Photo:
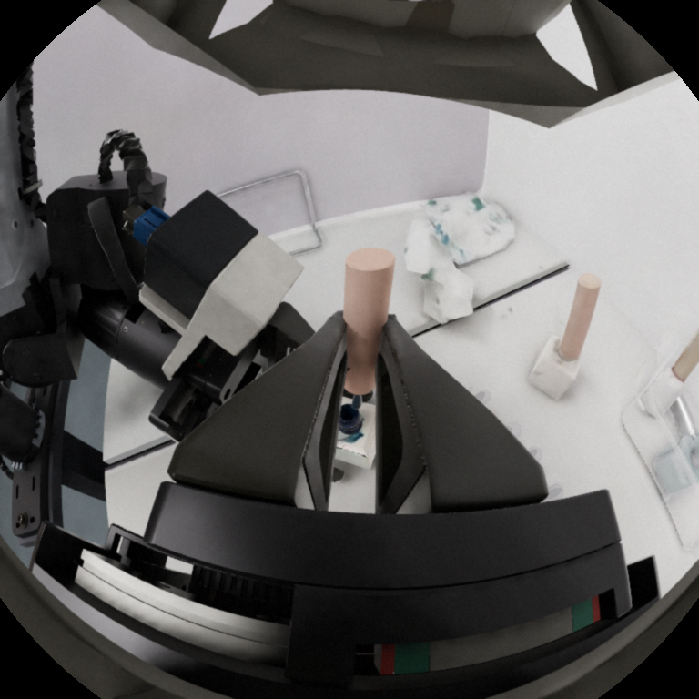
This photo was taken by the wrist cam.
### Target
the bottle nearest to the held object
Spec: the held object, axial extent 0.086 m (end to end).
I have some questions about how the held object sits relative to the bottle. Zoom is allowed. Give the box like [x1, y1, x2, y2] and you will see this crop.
[320, 360, 420, 460]
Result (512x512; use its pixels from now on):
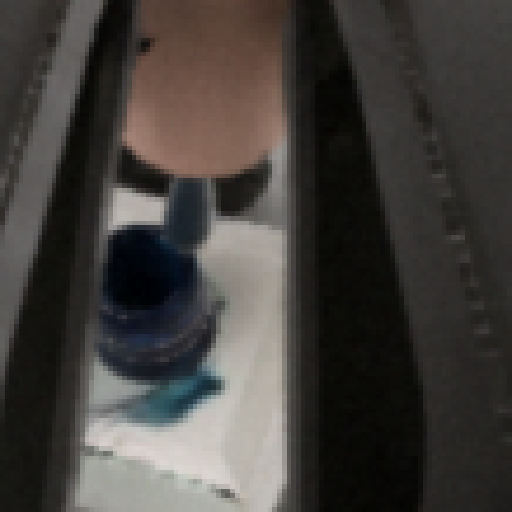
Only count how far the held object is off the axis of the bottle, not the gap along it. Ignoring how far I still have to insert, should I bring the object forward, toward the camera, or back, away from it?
I should bring it forward.
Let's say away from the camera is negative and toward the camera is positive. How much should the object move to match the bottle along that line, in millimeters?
+1.7 mm
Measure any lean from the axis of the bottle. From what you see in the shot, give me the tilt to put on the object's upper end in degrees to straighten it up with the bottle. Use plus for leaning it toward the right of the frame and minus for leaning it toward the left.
-8°
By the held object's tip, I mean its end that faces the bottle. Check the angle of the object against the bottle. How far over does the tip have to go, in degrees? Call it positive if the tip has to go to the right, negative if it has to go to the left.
+8°
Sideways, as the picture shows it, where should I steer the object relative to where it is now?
Further left
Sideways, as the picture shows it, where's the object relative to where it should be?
Too far right
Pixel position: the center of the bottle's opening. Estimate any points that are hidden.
(139, 272)
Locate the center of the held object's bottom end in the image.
(186, 237)
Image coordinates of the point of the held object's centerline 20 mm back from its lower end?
(197, 129)
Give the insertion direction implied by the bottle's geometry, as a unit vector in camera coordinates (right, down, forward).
[0.11, 0.60, 0.79]
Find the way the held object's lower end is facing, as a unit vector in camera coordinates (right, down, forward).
[-0.03, 0.62, 0.79]
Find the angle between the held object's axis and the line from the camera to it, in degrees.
27
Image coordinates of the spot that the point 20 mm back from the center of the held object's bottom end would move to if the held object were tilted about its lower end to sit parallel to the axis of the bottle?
(166, 133)
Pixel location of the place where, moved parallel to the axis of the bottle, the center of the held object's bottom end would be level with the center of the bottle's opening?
(187, 244)
